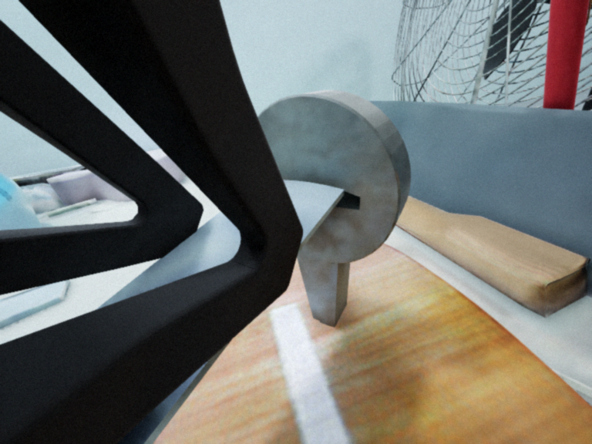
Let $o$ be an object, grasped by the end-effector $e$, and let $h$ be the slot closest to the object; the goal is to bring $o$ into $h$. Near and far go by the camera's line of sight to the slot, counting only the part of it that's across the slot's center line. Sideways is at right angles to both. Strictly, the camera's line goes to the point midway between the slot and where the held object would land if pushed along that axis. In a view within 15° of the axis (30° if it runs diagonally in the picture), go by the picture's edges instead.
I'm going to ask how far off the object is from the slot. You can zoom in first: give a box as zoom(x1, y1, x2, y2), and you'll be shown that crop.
zoom(150, 50, 440, 340)
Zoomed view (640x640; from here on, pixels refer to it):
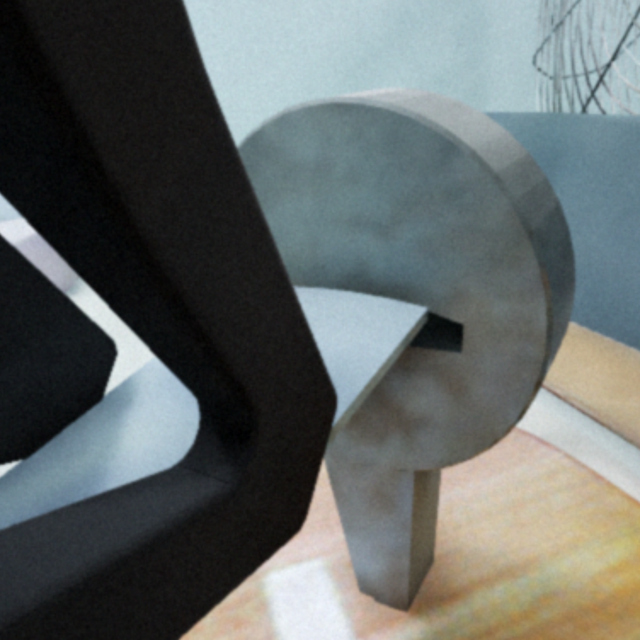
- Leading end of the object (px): (325, 298)
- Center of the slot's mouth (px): (345, 315)
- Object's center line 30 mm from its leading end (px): (196, 421)
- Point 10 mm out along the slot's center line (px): (311, 342)
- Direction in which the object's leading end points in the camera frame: [0.52, -0.59, 0.61]
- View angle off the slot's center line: 39 deg
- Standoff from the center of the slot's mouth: 1.5 mm
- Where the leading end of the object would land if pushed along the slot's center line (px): (330, 295)
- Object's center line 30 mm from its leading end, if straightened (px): (188, 392)
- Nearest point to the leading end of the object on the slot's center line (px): (340, 319)
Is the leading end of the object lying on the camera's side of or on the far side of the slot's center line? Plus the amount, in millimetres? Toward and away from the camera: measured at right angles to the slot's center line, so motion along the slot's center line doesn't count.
Far side, 0.1 mm
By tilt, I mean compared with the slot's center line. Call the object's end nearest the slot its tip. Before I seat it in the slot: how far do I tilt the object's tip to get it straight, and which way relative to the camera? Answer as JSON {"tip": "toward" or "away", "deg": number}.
{"tip": "away", "deg": 6}
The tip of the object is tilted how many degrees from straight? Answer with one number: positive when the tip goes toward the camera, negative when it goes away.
+6°
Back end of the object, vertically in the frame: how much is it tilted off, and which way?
6°, down
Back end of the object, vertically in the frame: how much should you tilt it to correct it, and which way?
6°, up
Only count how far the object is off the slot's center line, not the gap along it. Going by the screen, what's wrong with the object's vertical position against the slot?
It's high
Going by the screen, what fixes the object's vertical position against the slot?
Bring it lower
